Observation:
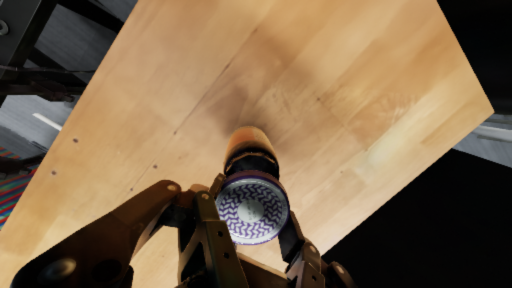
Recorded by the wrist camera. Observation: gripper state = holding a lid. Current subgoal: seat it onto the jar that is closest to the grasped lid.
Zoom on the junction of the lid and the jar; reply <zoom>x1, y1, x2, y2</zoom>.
<zoom>190, 140, 310, 260</zoom>
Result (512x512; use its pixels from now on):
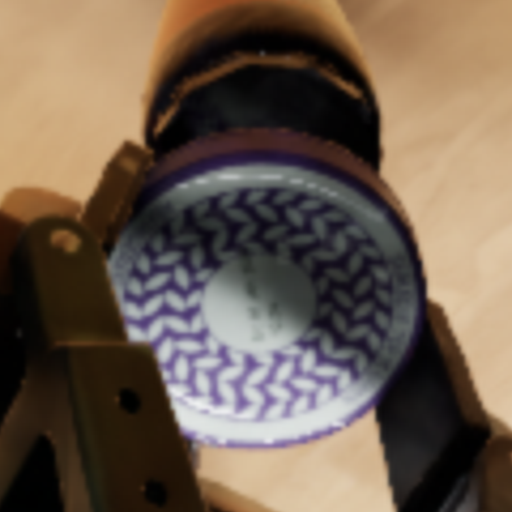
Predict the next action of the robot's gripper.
Swing the lid's rear end 3° right and 5° farther from the camera, pivoting on its leading end. Move the lid 4 mm right and 3 mm closer to the camera. Then push it straight on.
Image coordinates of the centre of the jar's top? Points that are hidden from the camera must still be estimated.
[268, 171]
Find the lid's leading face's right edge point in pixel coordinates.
[419, 263]
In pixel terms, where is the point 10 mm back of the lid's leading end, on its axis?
[259, 309]
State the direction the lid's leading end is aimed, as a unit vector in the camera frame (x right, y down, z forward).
[-0.03, -0.22, 0.98]
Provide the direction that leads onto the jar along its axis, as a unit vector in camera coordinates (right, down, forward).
[-0.08, -0.30, 0.95]
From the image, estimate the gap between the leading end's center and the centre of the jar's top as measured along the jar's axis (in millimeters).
36 mm
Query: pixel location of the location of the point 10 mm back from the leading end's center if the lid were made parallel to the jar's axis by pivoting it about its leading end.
[262, 313]
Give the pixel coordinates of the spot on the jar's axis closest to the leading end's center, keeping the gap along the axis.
[279, 262]
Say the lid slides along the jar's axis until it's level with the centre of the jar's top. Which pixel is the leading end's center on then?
[252, 184]
